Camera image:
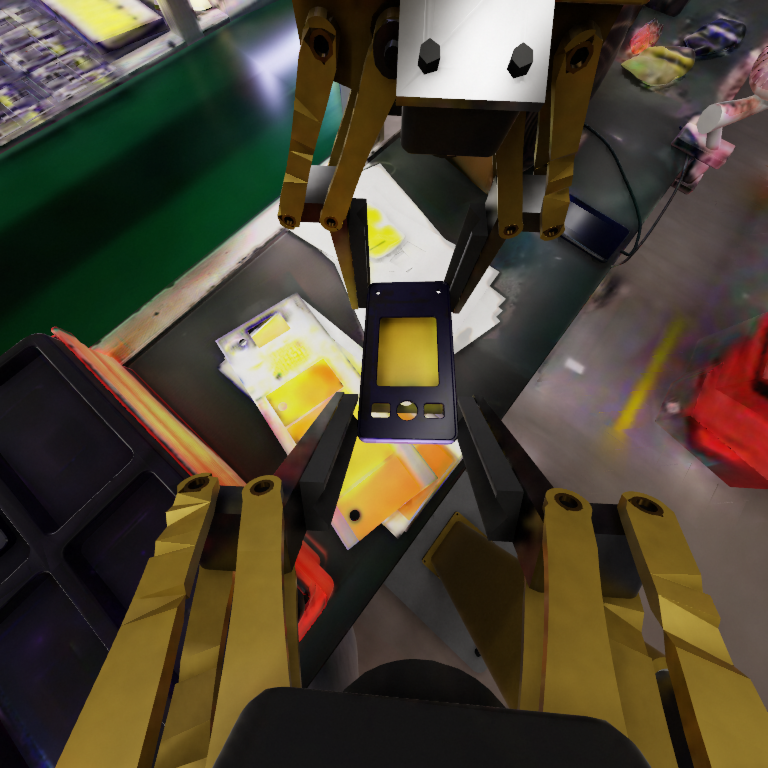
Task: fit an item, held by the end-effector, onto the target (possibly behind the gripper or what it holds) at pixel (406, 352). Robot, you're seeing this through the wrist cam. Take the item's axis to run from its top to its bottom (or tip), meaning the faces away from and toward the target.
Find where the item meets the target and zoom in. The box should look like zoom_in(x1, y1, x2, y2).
zoom_in(270, 260, 520, 510)
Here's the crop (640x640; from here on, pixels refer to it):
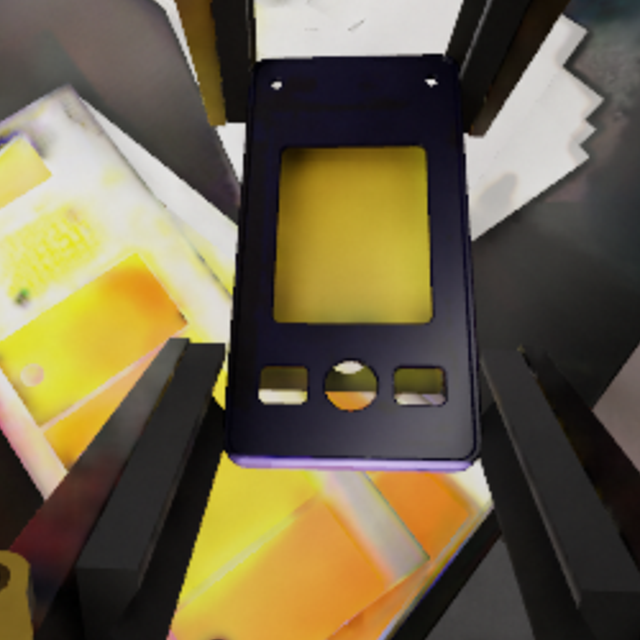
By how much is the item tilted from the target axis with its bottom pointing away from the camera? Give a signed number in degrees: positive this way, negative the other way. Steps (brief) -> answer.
If it were straight, the item would be seen about 23° from end-on
It's seen about 28° from end-on
Its top leans 28 - 23 = 5° away from the camera, so its bottom points towards the camera
Answer: -5
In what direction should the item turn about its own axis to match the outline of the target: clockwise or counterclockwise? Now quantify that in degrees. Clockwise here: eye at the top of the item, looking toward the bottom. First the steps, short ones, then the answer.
Across its bottom, its midline runs from [240, 247] to [466, 248]
Matched to the target, that would run from [240, 248] to [466, 247]
So it's rolled about 0°
Answer: 0°
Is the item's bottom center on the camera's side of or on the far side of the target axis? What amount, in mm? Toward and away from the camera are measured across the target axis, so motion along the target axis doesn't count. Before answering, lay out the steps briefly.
Bottom at [352, 248], target at [348, 236]
Gap along the axis ≈ 11.6 mm
Pushed straight on, it lands at [348, 265]
Its miss has a component of 29.4 px towards the camera
Scale that way ≈ 3.71 px/mm
Offset = 29.4 / 3.71 = 7.9 mm
Answer: Camera's side, 7.9 mm
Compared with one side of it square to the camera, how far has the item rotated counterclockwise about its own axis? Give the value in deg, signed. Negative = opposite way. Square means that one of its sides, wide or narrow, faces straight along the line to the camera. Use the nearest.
+1
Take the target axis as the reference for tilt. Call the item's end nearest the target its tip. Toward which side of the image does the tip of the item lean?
Right
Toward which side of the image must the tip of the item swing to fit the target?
Left
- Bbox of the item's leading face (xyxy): [224, 69, 479, 475]
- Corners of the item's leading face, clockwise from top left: [253, 72], [456, 69], [479, 475], [224, 468]
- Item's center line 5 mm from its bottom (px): [352, 237]
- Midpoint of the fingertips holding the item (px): [350, 383]
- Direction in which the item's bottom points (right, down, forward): [0.07, 0.38, 0.92]
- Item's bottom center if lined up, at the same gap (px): [352, 216]
